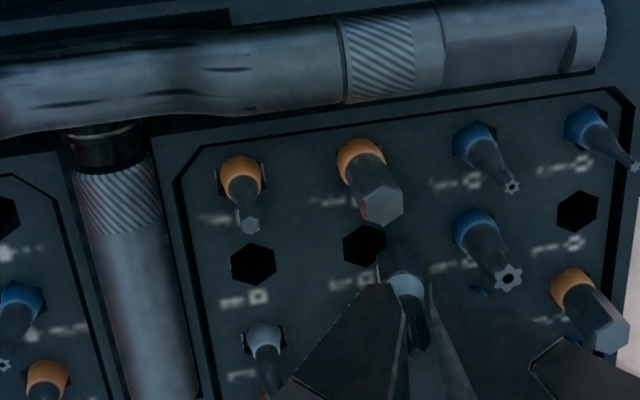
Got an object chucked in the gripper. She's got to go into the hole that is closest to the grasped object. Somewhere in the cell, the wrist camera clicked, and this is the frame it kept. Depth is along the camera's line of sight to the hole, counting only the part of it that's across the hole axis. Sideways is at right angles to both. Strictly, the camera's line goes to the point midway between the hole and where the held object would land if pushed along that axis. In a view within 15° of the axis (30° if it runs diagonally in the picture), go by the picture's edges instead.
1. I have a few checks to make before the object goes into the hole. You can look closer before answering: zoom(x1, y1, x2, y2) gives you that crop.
zoom(280, 180, 500, 400)
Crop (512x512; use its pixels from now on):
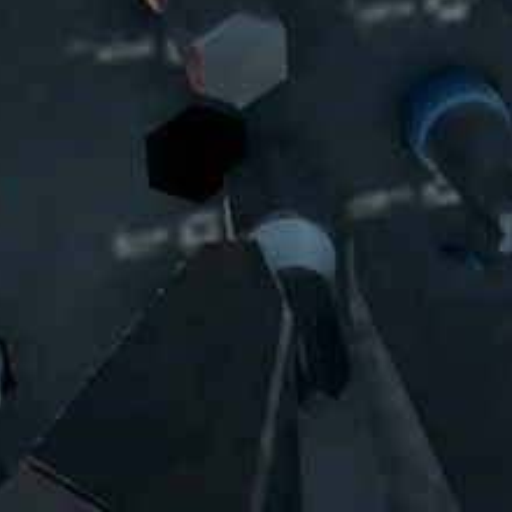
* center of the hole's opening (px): (198,154)
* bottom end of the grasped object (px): (270,191)
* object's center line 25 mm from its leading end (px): (315,398)
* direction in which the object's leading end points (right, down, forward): [0.00, -0.37, 0.93]
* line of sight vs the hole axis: 34°
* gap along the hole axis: 2.7 mm
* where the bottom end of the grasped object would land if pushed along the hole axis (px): (260,170)
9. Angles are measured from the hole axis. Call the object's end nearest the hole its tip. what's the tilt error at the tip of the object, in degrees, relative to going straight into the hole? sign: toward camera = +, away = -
-9°
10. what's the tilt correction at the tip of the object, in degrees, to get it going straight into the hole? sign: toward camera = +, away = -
+9°
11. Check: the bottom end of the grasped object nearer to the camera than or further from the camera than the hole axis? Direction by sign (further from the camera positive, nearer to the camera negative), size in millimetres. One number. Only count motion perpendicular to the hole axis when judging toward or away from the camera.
3.4
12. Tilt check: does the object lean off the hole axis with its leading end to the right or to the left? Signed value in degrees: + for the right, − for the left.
7
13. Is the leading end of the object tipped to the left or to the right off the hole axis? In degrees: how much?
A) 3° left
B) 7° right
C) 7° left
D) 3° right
B
